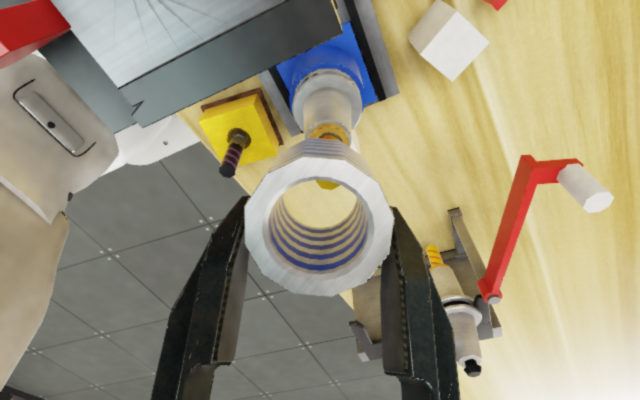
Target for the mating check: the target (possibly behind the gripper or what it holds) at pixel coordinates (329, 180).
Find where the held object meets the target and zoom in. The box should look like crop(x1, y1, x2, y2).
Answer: crop(180, 80, 390, 290)
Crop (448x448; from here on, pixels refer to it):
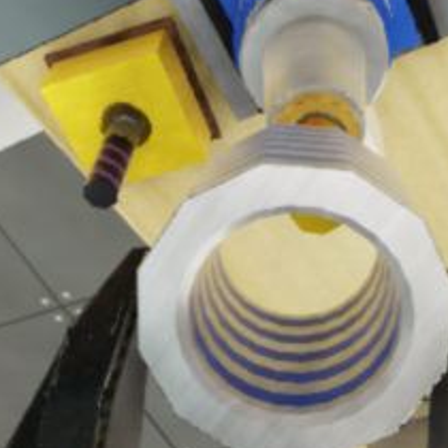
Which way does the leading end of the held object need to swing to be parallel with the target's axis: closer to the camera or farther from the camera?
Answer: Closer
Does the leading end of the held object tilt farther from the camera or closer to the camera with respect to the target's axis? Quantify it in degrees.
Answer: Farther, 21 degrees
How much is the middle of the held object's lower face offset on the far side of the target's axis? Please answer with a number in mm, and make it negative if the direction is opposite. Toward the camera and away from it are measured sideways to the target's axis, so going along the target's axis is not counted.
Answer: 0
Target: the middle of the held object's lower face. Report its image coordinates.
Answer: (298, 239)
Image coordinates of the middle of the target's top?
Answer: (318, 213)
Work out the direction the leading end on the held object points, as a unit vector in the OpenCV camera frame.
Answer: [0.01, -0.30, 0.96]
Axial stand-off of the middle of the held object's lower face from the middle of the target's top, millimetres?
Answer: 9 mm
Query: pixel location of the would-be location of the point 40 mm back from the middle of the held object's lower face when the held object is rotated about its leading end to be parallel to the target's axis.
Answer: (297, 390)
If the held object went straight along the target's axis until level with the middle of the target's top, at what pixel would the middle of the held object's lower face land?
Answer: (298, 212)
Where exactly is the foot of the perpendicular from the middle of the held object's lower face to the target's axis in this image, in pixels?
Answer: (319, 240)
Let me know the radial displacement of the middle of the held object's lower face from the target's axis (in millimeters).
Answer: 4 mm
